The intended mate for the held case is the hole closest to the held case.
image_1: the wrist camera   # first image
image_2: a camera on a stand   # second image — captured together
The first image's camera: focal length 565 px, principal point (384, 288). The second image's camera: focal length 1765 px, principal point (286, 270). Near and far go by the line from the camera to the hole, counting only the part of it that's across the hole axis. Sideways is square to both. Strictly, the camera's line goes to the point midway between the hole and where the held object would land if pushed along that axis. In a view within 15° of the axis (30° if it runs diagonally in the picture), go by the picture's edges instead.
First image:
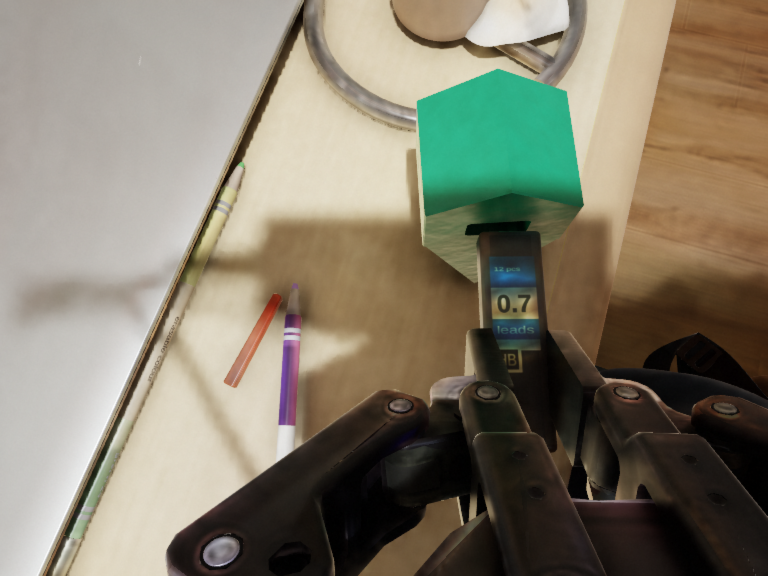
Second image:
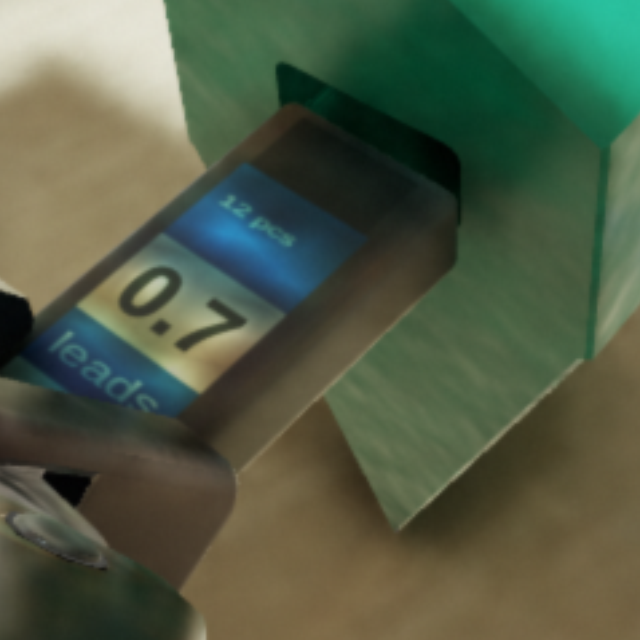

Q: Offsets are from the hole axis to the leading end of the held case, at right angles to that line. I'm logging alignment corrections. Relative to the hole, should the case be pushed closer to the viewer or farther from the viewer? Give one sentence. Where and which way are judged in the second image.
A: It should be pushed farther from the viewer.

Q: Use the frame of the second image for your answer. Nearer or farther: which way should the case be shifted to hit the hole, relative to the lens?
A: Farther

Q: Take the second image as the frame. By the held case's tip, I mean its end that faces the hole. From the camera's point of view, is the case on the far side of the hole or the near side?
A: The near side

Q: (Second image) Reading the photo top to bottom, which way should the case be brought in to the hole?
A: Toward the top

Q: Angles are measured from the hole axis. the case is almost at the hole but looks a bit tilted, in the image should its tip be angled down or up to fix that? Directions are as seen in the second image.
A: its tip should be angled up.

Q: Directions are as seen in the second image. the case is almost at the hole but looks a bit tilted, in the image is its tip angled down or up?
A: its tip is angled down.
